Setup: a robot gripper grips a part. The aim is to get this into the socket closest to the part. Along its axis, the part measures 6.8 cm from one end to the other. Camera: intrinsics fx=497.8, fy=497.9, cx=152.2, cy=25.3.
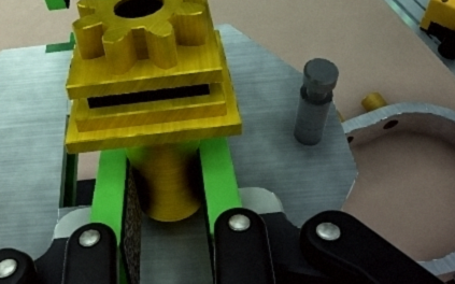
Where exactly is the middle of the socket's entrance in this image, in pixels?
(113, 153)
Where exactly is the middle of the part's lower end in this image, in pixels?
(171, 192)
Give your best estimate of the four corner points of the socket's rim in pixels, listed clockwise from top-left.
(66, 115), (160, 105), (166, 197), (59, 207)
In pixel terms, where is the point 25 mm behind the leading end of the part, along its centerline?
(160, 133)
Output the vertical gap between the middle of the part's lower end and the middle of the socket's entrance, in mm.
9.4
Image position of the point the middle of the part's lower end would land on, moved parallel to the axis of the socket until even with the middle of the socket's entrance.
(173, 204)
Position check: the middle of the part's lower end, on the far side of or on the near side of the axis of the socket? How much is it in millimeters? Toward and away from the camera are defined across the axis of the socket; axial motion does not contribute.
25.2 mm to the near side
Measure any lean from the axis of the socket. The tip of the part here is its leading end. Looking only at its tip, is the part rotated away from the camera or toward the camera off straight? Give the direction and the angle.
Toward the camera, 16°
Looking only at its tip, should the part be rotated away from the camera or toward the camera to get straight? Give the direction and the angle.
Away from the camera, 16°
